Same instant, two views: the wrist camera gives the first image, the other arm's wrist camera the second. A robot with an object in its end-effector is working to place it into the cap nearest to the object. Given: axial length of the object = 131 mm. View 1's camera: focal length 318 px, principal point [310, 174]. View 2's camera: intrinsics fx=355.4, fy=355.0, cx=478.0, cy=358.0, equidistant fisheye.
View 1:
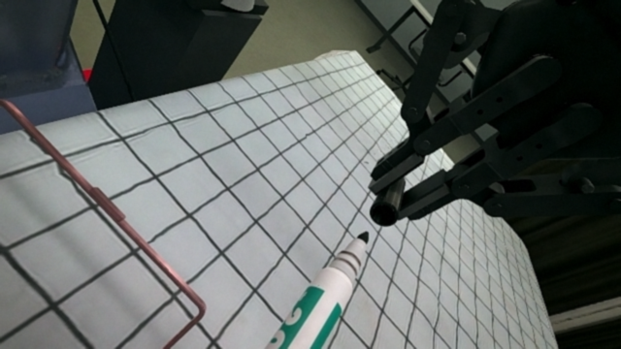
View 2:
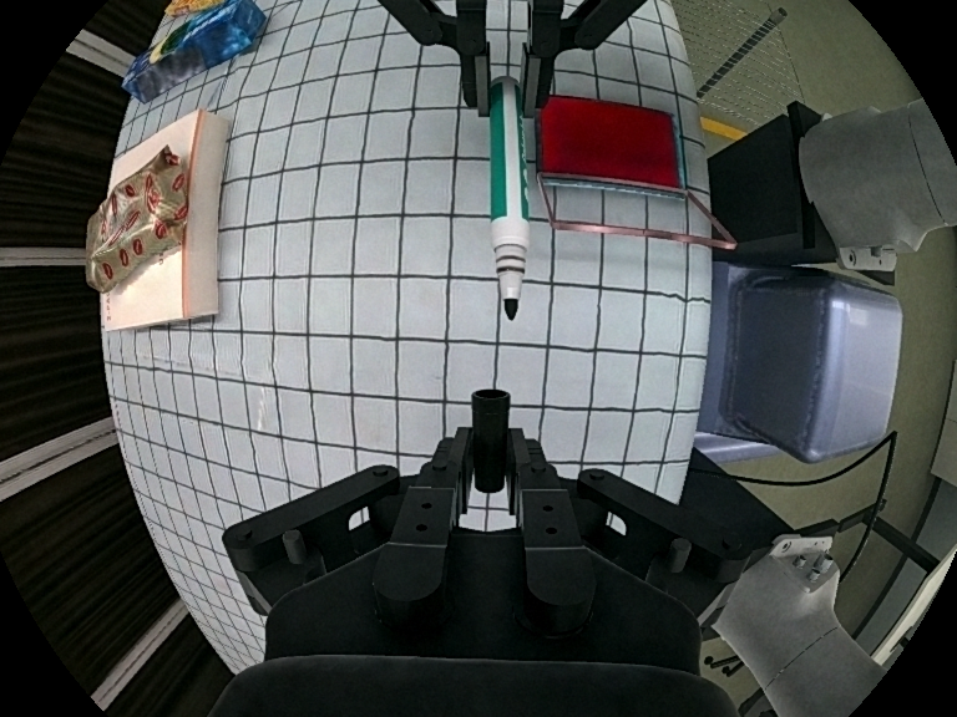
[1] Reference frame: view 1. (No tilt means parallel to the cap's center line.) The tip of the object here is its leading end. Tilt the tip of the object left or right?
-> Left
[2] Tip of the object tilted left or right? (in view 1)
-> Right
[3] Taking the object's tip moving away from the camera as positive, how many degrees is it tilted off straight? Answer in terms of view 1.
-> -14°
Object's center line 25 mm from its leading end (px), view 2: [510, 259]
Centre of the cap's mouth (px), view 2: [490, 393]
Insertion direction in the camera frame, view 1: [0.37, -0.40, 0.84]
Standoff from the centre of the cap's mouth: 30.3 mm
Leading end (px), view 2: [511, 320]
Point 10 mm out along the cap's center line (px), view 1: [380, 224]
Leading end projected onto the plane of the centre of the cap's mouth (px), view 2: [509, 396]
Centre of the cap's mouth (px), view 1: [383, 214]
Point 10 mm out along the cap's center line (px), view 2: [491, 369]
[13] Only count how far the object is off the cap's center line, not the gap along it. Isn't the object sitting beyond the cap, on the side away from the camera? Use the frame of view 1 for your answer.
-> No
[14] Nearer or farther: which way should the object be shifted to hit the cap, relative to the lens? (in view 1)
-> Farther
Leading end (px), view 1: [367, 232]
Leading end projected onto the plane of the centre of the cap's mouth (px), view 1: [379, 201]
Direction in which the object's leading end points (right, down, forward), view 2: [-0.01, 0.99, -0.11]
